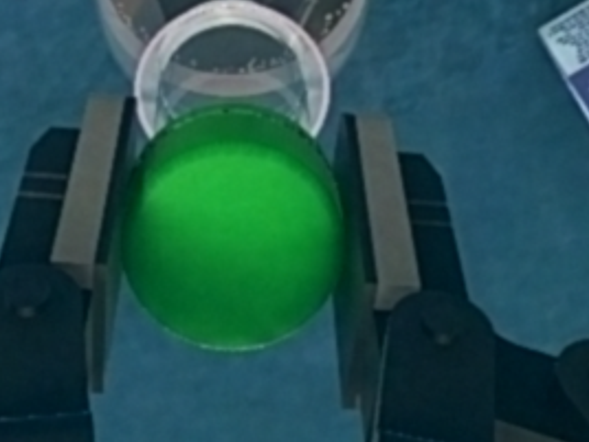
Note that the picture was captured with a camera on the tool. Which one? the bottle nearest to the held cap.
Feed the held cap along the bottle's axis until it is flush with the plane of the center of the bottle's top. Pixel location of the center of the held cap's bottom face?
[232, 150]

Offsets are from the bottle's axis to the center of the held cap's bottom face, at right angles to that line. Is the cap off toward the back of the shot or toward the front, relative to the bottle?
Toward the back

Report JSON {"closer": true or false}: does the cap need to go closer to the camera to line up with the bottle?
{"closer": true}

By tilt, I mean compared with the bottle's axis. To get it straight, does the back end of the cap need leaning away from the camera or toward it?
Away from the camera

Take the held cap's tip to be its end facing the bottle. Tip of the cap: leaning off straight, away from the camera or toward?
Away

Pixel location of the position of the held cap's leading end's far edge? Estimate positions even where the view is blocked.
[233, 300]

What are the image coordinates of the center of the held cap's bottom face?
[232, 203]

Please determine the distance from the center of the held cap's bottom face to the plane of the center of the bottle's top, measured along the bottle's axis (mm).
16.3 mm

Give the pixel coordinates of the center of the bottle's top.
[232, 139]

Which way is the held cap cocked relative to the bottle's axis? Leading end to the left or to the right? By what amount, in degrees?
0°
